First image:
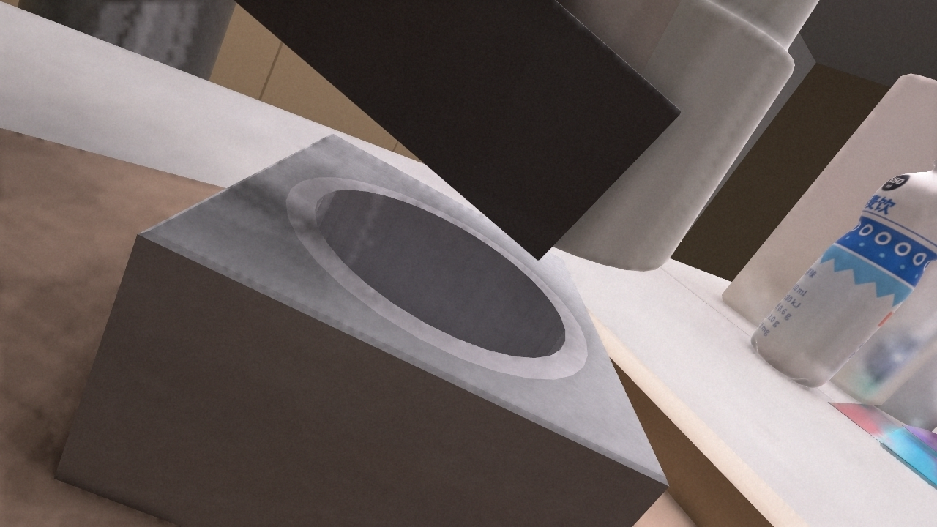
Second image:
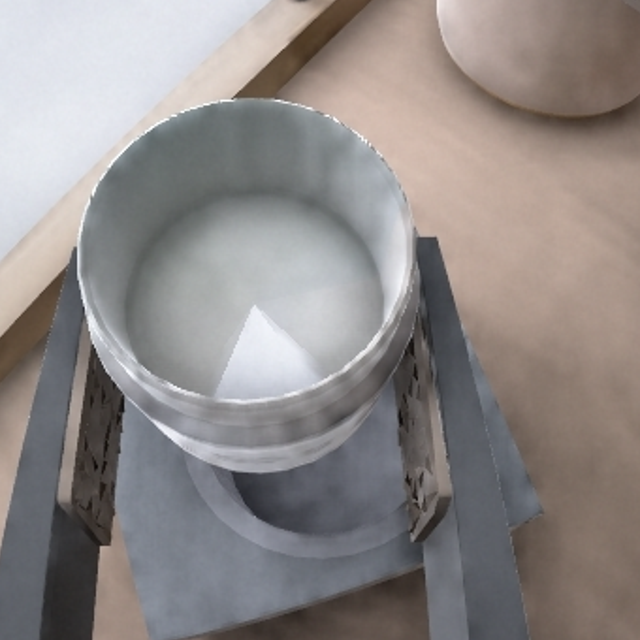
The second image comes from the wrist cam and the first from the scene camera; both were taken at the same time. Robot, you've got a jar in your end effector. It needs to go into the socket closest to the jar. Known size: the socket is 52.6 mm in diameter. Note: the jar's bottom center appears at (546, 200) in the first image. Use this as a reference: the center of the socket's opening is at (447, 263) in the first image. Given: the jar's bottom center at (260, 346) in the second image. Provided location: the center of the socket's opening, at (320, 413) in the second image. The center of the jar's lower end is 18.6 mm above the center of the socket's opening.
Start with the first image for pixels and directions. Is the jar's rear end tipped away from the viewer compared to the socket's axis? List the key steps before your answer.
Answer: If it were straight, the jar would be seen about 82° from end-on
It's seen about 75° from end-on
Its rear end leans 82 - 75 = 7° toward the viewer, so its bottom points away from the viewer
Final answer: No

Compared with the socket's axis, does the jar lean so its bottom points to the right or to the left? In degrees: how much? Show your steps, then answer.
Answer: Bottom at (546, 200)
30 mm back along its center line: (624, 48)
If it were straight, that would be at (637, 57)
The difference has a component of 16.1 px to the left
At about 5.7 px/mm, that's 16.1 / 5.7 = 2.8 mm
Its rear end leans asin(2.8 / 30) = 5° that way, so its bottom points to the right
Final answer: 5° right

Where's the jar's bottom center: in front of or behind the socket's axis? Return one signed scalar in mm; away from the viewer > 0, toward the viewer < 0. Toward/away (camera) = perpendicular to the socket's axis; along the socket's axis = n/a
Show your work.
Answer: The first image: bottom at (546, 200), socket at (447, 263)
The second image: bottom at (260, 346), socket at (320, 413)
Let g be the gap along the axis, d the offset away from the first image's camera, and s the offset to the right in the first image
s ≈ 10.0 mm
In the first image it looks 20.5 mm out along the axis: 0.94 g + 0.34 d - 0.02 s = 20.5
In the second image it looks -8.0 mm across the axis (right is positive): -0.99 d + 0.14 s = -8.0
Solving: g = 18.6 mm, d = 9.5 mm
Final answer: 9.5
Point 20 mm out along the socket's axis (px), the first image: (501, 173)
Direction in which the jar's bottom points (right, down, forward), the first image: [-0.39, 0.82, 0.42]
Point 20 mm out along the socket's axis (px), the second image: (312, 385)
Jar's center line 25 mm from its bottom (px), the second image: (253, 303)
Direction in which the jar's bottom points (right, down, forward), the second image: [0.05, 0.40, 0.92]
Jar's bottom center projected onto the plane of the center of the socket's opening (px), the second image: (273, 376)
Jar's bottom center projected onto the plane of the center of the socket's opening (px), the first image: (498, 276)

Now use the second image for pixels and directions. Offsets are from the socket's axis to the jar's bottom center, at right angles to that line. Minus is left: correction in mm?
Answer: 7.0 mm

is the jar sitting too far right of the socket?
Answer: no
